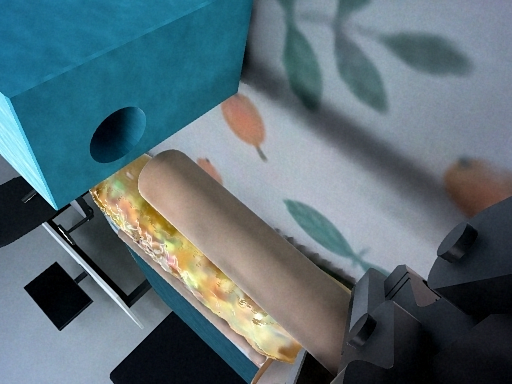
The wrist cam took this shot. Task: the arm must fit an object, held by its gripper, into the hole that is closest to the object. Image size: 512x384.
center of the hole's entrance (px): x=119, y=135
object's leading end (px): x=153, y=165
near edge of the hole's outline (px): x=102, y=121
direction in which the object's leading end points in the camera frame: [-0.74, -0.61, 0.29]
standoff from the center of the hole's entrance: 9.0 mm
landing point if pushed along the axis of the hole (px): x=131, y=146
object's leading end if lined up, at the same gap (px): x=143, y=156
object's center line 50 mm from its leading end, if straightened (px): x=298, y=293

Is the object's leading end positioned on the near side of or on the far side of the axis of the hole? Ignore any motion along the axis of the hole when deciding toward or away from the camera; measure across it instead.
far side

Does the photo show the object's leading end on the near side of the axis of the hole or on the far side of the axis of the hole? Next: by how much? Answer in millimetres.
far side, 7.3 mm

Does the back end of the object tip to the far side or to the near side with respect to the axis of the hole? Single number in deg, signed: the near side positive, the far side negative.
1.3

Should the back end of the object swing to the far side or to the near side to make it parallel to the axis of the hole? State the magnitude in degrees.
far side, 1.3°
